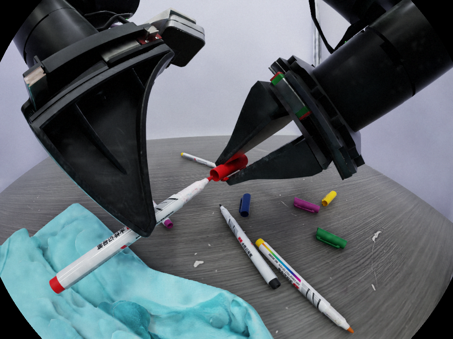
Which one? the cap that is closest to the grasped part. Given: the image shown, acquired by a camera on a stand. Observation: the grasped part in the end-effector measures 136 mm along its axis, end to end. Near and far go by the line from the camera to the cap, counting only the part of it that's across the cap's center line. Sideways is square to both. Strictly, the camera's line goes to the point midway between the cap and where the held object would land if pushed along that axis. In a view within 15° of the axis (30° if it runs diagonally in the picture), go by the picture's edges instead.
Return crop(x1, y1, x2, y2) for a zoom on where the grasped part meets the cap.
crop(150, 130, 250, 230)
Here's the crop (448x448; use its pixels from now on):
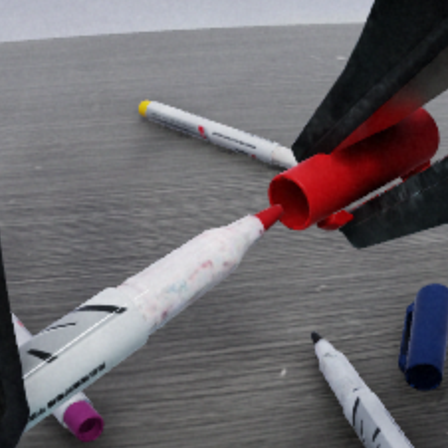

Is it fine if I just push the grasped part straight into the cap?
Not yet. Tilt the grasped part's back end 5° toward the top of the picture, pivoting on its leading end. Then slide it straight in.

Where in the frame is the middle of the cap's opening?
(289, 203)

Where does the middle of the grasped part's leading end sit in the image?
(281, 208)

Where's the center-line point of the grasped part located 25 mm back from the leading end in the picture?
(179, 279)

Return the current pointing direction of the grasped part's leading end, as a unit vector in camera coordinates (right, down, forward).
[0.59, -0.42, 0.69]

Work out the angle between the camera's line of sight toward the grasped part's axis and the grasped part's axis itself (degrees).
52

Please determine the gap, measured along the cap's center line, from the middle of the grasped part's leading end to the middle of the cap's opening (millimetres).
1.7

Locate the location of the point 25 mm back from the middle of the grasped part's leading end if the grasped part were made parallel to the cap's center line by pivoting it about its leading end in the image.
(172, 266)

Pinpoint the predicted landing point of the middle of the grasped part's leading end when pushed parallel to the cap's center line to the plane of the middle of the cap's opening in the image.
(288, 204)
